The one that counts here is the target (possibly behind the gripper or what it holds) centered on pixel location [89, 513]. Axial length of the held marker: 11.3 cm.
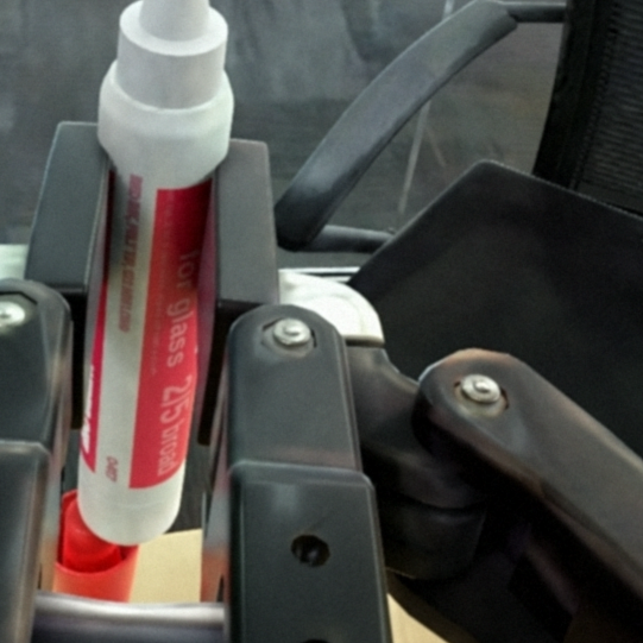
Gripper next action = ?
Tilt the held marker's tail end 2.9 deg left, pivoting on its bottom. Shift the held marker 6.9 mm left and 0.9 mm to the near side. Then slide it straight on.
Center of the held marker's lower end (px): [128, 502]
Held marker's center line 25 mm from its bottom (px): [136, 416]
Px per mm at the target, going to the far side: 4.7
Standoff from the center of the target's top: 1.6 mm
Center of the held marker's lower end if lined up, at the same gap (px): [89, 508]
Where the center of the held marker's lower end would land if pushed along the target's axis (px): [128, 508]
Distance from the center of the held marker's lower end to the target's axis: 7.0 mm
